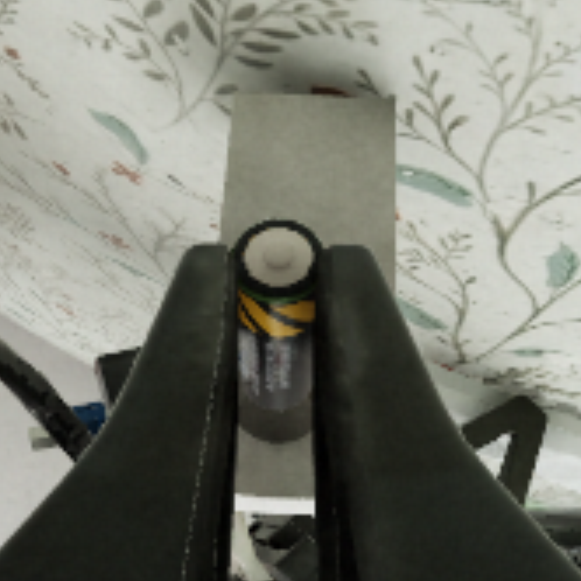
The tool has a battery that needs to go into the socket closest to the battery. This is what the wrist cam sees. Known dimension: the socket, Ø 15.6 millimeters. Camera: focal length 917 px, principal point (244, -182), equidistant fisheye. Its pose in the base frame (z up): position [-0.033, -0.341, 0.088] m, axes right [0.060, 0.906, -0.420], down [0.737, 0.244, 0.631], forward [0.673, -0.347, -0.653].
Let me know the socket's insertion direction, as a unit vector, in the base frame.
[1.00, -0.04, 0.00]
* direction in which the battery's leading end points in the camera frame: [0.03, 0.81, 0.59]
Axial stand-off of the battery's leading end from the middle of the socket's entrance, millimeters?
Unclear when looking along the axis: roughly 9 to 26 mm. A side view would help.
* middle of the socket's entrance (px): (278, 398)
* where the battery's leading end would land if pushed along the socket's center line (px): (276, 398)
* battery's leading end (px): (277, 380)
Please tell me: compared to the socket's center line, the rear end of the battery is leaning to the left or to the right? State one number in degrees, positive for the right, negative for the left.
-0.4
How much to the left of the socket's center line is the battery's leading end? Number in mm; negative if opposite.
0
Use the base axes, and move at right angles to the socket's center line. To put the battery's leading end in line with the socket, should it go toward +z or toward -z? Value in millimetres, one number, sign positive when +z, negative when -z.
0
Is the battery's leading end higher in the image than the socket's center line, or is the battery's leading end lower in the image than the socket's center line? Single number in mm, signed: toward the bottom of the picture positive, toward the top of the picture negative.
0
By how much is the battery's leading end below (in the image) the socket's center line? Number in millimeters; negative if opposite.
0
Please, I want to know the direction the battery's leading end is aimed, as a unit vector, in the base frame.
[0.99, 0.01, 0.11]
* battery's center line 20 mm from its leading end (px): (277, 332)
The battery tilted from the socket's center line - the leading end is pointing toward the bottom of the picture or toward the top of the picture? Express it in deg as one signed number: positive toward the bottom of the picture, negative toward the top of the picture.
7.2
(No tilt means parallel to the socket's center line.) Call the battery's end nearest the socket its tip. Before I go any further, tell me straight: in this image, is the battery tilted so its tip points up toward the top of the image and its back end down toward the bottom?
No
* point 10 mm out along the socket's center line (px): (279, 387)
